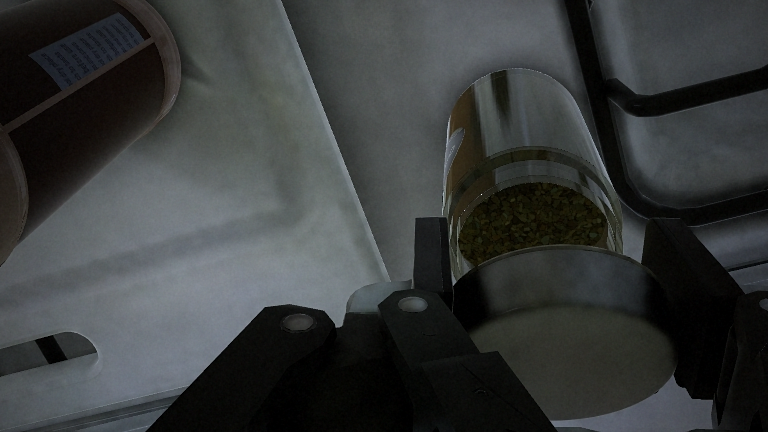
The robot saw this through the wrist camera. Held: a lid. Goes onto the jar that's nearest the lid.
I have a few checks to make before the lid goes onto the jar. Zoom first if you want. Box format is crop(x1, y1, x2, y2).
crop(350, 52, 730, 432)
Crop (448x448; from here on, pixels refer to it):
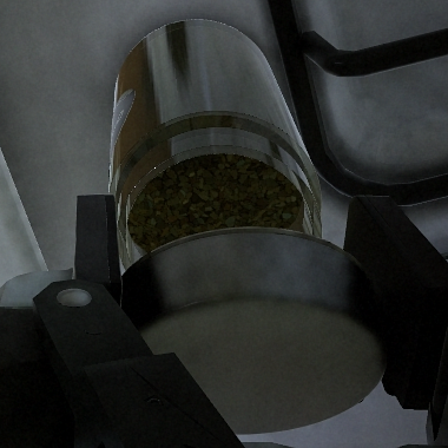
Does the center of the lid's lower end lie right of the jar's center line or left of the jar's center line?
Right
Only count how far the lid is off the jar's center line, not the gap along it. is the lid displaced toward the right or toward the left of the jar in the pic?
toward the right
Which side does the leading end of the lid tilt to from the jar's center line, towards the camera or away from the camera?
Towards
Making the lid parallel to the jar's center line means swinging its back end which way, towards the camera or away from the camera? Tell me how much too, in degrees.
Towards, 22.4°
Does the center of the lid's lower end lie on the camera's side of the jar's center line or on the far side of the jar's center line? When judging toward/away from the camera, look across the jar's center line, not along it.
Far side
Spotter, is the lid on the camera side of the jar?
No
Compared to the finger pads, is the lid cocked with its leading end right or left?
Right
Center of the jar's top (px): (217, 238)
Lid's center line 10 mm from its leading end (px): (244, 356)
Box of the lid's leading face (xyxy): [109, 224, 374, 373]
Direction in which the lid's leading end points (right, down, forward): [0.05, -0.75, 0.66]
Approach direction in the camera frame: [0.10, -0.44, 0.89]
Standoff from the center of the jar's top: 22.6 mm
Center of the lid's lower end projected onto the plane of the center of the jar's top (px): (227, 244)
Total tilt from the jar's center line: 22.6°
